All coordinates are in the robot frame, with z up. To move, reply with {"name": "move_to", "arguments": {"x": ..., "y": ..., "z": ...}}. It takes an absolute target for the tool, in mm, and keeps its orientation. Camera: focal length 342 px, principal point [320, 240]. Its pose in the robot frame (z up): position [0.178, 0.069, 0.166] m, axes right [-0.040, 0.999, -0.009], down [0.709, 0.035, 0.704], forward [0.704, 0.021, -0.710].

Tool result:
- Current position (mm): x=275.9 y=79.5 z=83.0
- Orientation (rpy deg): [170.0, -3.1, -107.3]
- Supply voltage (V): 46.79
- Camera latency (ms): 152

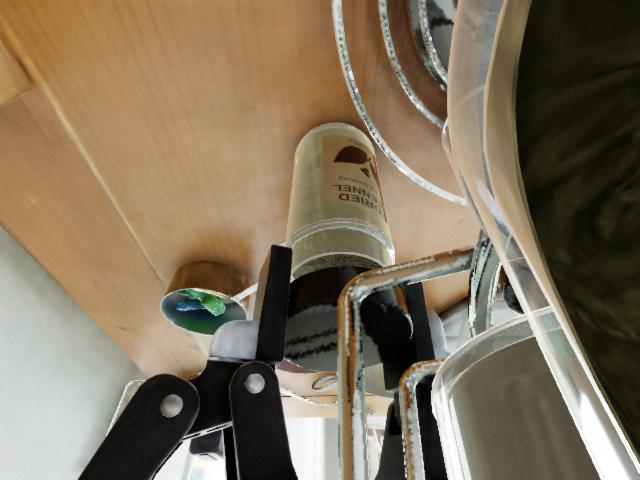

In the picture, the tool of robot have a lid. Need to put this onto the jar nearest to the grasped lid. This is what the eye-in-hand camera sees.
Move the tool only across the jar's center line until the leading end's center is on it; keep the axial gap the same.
{"name": "move_to", "arguments": {"x": 275.6, "y": 79.7, "z": 83.0}}
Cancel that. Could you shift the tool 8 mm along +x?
{"name": "move_to", "arguments": {"x": 283.9, "y": 79.5, "z": 83.0}}
